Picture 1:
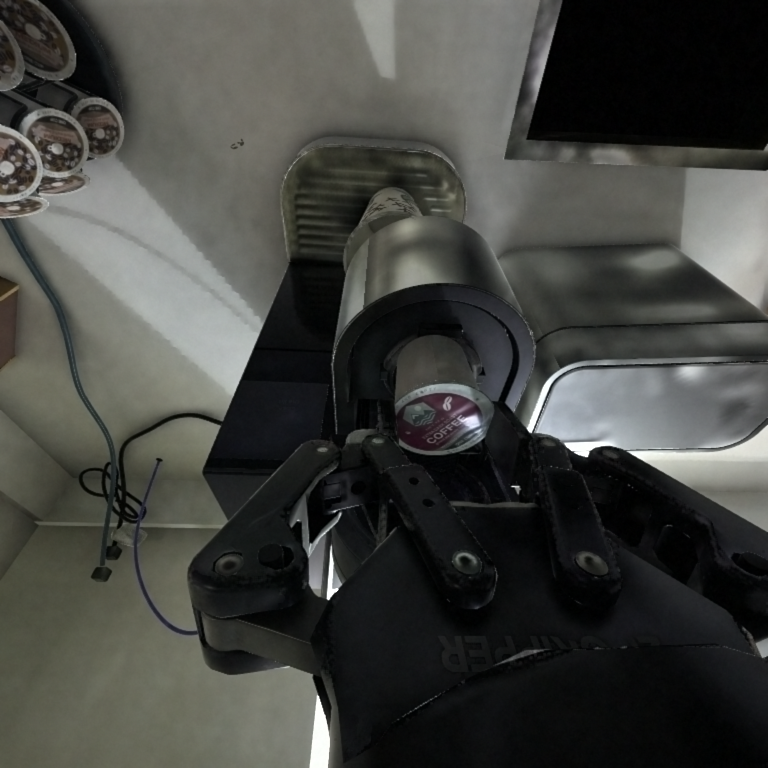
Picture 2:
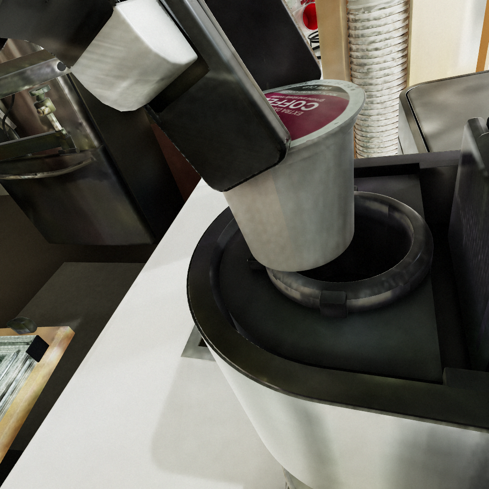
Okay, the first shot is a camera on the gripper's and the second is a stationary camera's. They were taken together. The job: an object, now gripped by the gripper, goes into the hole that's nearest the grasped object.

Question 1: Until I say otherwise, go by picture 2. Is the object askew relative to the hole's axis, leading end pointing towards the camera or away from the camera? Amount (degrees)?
towards, 1 degree

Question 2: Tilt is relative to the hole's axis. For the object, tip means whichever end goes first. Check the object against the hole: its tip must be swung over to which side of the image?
Left

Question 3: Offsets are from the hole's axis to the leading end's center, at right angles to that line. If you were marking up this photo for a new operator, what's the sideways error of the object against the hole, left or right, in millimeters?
Left, 14.1 mm

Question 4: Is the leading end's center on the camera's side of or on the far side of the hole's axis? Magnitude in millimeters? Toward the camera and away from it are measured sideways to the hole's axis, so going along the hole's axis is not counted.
far side, 0.1 mm

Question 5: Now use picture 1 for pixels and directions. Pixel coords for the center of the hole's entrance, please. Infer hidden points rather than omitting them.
(432, 378)

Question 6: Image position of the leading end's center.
(430, 361)

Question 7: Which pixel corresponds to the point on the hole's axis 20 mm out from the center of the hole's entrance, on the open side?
(435, 403)

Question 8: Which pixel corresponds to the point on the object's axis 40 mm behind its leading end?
(439, 415)

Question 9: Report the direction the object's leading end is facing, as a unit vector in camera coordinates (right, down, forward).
[-0.01, -0.68, 0.74]

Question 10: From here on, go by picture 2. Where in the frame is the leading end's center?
(300, 235)

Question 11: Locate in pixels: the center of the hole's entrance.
(341, 232)

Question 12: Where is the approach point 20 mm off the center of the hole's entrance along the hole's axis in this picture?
(336, 184)

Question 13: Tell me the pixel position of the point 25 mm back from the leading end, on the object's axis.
(285, 175)

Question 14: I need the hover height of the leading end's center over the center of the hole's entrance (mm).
1.5 mm

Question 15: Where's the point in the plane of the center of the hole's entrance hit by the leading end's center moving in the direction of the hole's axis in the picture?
(300, 238)

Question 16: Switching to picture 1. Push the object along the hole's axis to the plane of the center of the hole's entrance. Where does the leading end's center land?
(430, 360)

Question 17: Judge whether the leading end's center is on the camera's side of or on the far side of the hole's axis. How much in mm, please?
camera's side, 14.1 mm

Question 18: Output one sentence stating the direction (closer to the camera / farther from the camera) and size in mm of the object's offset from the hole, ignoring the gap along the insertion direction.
The object is 14.1 mm closer to the camera.
